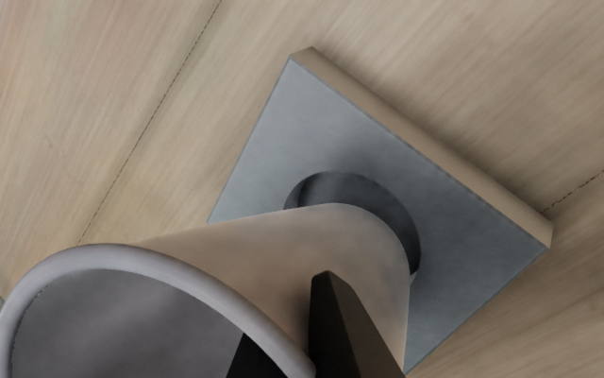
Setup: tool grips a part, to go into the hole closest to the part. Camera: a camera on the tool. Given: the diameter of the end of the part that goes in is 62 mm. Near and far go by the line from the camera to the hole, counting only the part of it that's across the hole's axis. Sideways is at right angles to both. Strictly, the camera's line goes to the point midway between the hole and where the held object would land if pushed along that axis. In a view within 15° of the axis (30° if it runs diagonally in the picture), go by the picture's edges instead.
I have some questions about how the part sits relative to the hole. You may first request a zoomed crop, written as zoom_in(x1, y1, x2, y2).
zoom_in(110, 18, 470, 378)
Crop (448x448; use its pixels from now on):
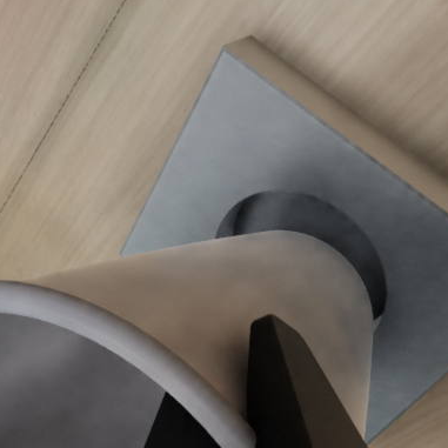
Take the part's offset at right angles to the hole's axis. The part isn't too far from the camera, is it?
Yes, it is.
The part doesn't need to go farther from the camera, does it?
No, it doesn't.
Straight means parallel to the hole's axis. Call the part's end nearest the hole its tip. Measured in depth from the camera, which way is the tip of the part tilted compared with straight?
Away from the camera
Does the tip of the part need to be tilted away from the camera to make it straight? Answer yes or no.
no
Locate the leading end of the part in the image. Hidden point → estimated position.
(291, 309)
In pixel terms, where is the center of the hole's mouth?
(294, 276)
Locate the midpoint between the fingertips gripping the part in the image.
(240, 343)
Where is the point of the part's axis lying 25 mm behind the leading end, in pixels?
(261, 341)
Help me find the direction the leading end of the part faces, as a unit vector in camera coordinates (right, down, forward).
[0.42, -0.25, 0.87]
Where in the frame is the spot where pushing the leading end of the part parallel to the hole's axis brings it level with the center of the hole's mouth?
(299, 299)
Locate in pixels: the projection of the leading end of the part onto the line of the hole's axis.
(286, 286)
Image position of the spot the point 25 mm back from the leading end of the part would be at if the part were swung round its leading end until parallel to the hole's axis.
(258, 351)
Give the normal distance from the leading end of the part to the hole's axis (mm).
8.9
